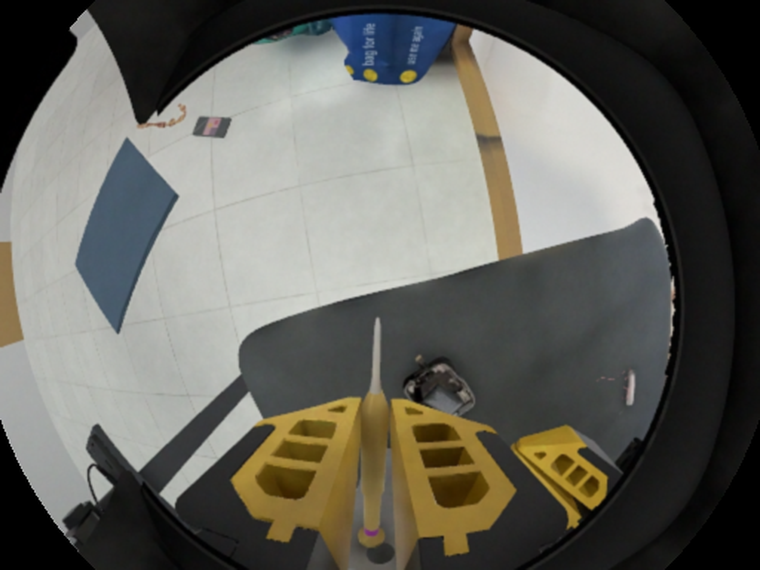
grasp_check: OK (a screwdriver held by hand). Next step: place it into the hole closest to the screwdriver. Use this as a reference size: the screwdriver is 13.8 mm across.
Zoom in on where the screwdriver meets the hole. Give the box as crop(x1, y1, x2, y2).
crop(320, 420, 470, 570)
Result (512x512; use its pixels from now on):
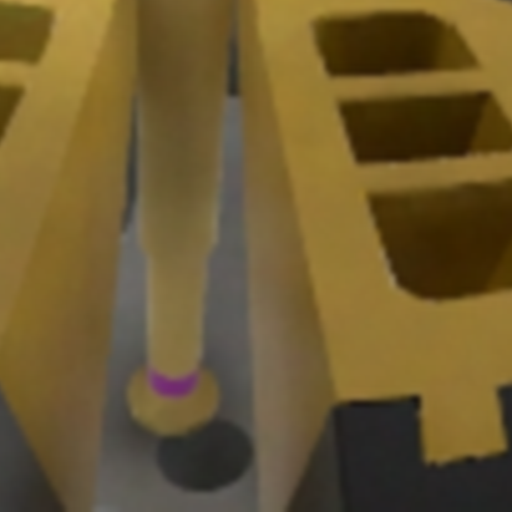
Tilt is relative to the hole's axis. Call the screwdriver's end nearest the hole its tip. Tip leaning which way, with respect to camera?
Away from the camera.
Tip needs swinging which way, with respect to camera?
Toward the camera.
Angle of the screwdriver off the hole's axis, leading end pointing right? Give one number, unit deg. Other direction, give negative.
-8
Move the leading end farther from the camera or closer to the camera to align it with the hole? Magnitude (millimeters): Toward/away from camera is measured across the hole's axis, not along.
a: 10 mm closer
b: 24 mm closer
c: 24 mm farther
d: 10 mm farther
a
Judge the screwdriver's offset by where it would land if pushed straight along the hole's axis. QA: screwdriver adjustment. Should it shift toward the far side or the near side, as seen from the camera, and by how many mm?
Near side, 10 mm
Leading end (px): (172, 402)
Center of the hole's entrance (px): (204, 454)
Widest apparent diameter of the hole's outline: 98 px
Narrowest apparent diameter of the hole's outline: 73 px
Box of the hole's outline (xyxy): [155, 417, 253, 492]
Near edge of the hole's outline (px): (218, 489)
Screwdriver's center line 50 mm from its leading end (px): (177, 233)
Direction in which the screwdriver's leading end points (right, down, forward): [-0.03, 0.98, 0.19]
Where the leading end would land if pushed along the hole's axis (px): (176, 411)
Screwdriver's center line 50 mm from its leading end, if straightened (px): (110, 214)
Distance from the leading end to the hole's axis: 10 mm
